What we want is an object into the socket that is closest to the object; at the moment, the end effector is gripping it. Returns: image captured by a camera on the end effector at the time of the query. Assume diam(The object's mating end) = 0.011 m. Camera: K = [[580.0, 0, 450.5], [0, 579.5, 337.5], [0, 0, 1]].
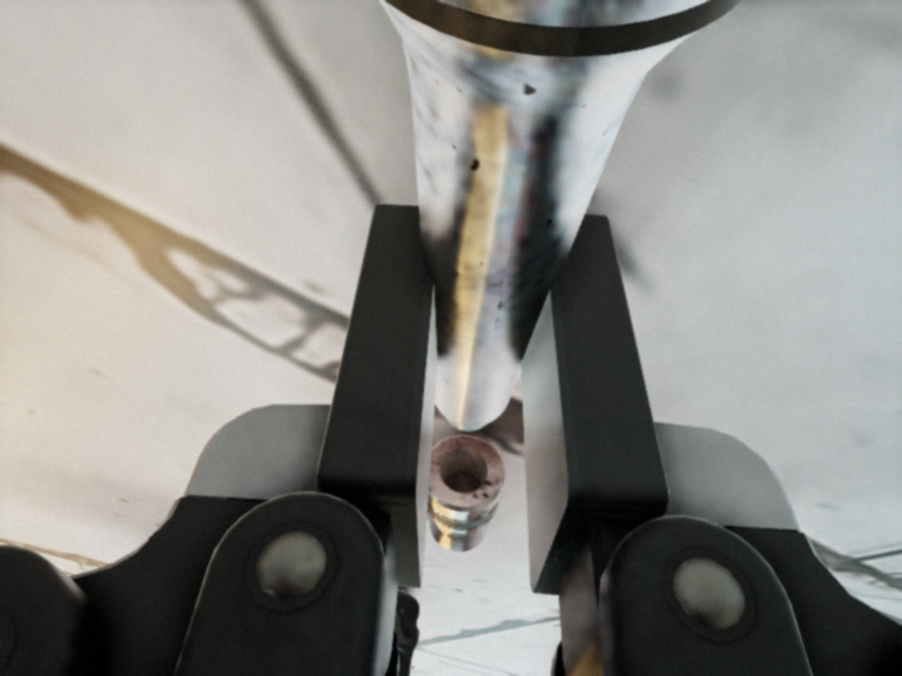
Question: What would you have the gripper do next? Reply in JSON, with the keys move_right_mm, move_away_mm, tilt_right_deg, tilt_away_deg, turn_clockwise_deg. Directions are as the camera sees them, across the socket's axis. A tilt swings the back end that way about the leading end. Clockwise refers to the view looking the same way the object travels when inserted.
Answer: {"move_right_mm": 0.3, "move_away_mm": 1.5, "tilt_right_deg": -1, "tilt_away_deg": 17, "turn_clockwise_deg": 0}

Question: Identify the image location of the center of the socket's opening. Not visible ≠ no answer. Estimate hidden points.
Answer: (463, 470)

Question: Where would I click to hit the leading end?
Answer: (468, 405)

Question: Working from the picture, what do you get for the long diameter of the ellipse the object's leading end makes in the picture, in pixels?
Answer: 52

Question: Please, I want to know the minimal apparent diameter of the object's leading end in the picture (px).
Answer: 50

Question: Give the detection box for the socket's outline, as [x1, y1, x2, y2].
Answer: [439, 448, 487, 492]

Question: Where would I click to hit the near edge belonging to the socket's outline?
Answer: (461, 493)

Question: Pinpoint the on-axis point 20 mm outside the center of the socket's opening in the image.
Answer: (467, 432)

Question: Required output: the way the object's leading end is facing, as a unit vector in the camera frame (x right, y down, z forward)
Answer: [-0.01, 0.36, 0.93]

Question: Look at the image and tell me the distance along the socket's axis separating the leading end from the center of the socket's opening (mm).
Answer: 35

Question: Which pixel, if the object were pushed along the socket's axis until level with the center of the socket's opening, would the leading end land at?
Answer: (462, 475)
